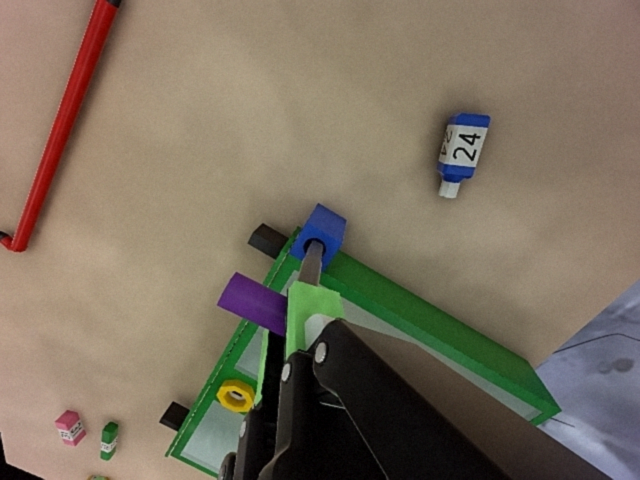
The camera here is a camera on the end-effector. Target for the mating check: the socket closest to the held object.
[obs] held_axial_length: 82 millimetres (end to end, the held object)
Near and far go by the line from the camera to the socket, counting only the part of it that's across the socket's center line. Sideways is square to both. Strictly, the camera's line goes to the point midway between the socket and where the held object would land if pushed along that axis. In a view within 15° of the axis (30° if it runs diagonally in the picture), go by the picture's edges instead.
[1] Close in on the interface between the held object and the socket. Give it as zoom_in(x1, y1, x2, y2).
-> zoom_in(280, 200, 380, 300)
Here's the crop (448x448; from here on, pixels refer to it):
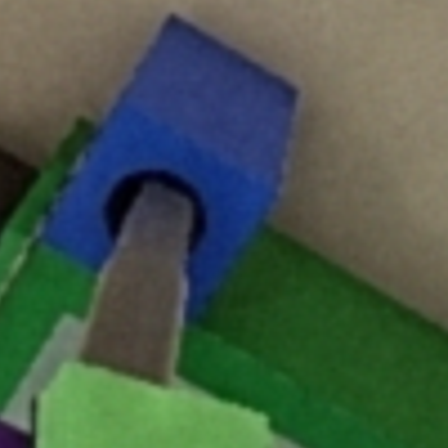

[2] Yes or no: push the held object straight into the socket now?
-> No. Tilt the held object's tail end 4.5° to the left, pivoting on its leading end. Shift the held object 3.2 mm away from the viewer. Then slide it straight in.

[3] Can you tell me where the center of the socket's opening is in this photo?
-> (155, 217)

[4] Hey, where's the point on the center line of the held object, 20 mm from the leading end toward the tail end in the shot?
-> (146, 270)

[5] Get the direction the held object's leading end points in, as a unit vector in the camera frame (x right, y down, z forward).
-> [0.09, -0.44, 0.90]

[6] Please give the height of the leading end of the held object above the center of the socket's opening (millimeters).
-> 1.5 mm

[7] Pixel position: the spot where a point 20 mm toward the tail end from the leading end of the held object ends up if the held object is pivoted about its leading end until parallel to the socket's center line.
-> (136, 263)

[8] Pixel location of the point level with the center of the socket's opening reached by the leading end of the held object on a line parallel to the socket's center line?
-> (162, 200)
